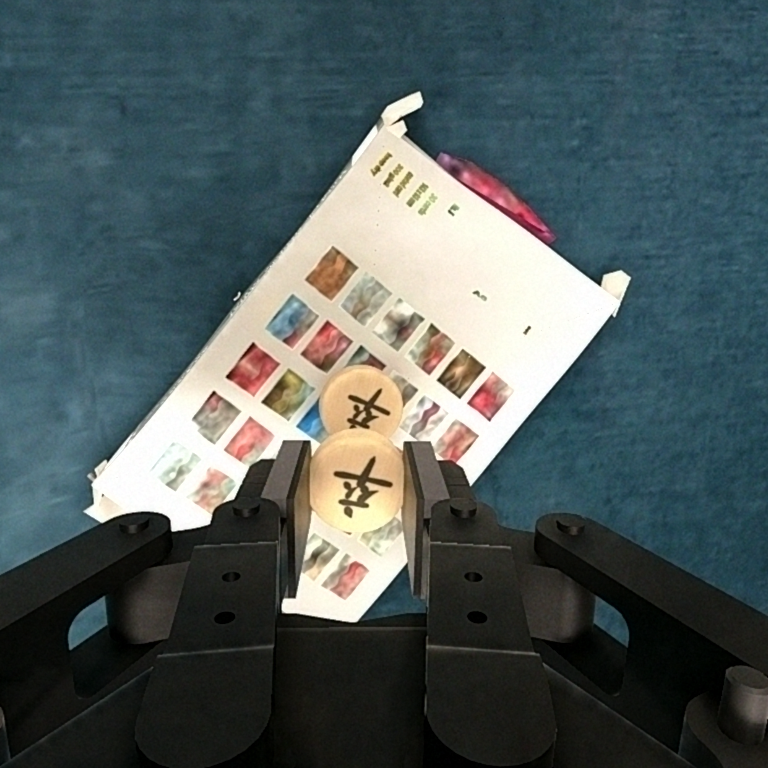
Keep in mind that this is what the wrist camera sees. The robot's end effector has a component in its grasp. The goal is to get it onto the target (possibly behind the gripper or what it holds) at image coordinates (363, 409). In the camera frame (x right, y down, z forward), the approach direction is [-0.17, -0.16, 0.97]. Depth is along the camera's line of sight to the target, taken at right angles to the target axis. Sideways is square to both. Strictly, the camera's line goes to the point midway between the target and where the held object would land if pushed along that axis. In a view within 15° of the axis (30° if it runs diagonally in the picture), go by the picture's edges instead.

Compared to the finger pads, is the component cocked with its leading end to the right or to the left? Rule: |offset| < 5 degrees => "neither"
neither

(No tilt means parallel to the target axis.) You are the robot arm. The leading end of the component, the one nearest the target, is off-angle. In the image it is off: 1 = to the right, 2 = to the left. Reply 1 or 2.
1

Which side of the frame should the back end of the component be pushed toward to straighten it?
Right

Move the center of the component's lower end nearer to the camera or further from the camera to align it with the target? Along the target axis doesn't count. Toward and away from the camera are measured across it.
nearer

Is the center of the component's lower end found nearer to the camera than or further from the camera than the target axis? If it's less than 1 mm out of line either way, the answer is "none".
further

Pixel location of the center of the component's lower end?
x=357, y=473

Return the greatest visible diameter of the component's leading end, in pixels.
97 px

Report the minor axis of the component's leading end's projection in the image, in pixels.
92 px

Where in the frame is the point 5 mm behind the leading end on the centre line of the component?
x=356, y=480

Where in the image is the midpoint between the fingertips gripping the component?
x=356, y=487

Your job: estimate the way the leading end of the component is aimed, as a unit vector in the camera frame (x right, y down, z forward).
[-0.03, -0.18, 0.98]

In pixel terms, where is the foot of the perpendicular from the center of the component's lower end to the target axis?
x=377, y=430

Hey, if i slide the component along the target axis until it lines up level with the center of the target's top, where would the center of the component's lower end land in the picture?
x=345, y=447
